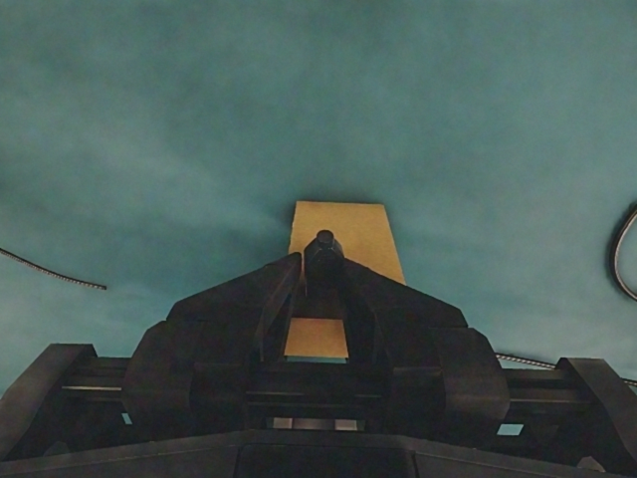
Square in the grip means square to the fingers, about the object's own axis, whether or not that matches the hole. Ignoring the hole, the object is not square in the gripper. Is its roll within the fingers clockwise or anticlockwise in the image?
Anticlockwise
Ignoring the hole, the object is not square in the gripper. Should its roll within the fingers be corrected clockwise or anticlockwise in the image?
Clockwise
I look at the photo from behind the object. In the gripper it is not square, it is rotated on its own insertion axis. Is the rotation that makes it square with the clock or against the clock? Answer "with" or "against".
with
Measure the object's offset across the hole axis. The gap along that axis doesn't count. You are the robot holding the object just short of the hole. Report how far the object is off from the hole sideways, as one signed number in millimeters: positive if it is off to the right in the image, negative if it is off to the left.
-3.2 mm
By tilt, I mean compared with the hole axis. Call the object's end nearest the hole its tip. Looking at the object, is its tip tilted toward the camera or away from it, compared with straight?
away
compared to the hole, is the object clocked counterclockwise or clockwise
counterclockwise
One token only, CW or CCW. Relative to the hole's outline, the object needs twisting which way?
CW
